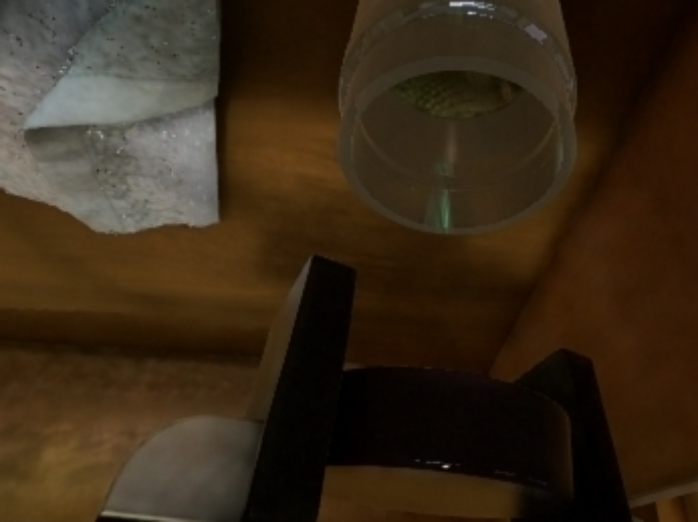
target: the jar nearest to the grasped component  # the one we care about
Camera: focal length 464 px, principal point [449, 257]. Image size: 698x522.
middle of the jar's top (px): [456, 164]
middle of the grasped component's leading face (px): [433, 417]
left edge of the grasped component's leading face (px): [303, 404]
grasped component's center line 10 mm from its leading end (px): [426, 482]
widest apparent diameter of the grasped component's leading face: 271 px
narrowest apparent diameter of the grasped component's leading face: 80 px
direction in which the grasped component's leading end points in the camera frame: [0.08, -0.82, 0.57]
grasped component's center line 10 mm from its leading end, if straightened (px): [430, 482]
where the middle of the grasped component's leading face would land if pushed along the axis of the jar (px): [440, 253]

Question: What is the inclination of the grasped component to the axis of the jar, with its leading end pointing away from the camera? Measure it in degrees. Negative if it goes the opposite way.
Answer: 0

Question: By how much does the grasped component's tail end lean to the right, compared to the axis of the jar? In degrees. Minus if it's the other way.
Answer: -4

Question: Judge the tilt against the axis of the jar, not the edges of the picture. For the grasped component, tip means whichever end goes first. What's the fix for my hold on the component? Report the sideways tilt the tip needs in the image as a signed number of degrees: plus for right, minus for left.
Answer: -4°

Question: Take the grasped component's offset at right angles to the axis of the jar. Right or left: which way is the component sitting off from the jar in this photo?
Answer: left

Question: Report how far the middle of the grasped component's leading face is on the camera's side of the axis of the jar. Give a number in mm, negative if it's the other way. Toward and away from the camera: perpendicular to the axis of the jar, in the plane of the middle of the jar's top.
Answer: -25.3
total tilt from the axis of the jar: 4 degrees
